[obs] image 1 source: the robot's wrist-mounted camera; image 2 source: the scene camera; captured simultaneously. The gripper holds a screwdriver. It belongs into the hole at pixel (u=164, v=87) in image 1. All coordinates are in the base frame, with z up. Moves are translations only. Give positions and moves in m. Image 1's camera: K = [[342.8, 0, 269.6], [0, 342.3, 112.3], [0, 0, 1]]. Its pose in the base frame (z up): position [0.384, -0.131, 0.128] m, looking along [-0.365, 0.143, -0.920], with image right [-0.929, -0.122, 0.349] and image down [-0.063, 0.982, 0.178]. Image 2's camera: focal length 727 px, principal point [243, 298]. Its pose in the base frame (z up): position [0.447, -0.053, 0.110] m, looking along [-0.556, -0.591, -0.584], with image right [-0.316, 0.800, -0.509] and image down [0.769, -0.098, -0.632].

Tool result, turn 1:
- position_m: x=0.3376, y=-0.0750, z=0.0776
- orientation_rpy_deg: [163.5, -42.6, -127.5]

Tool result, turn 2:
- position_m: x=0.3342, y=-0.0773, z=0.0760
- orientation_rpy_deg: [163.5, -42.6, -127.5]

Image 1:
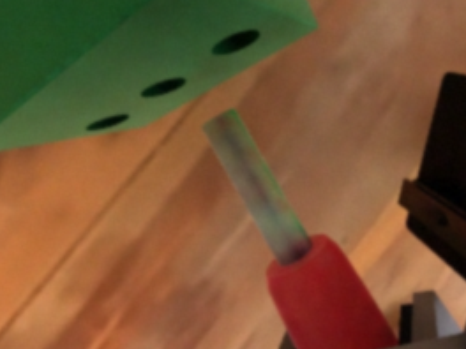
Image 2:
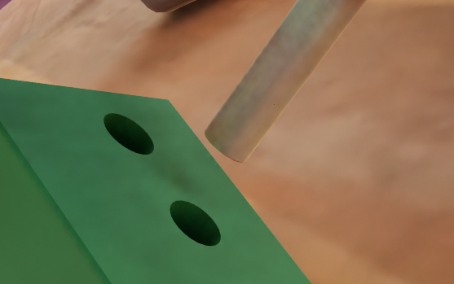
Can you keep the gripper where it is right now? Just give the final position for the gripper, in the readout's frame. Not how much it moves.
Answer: x=0.3342, y=-0.0773, z=0.0760
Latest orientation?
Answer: [163.5, -42.6, -127.5]
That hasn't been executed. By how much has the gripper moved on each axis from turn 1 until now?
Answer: x=-0.0034, y=-0.0023, z=-0.0016
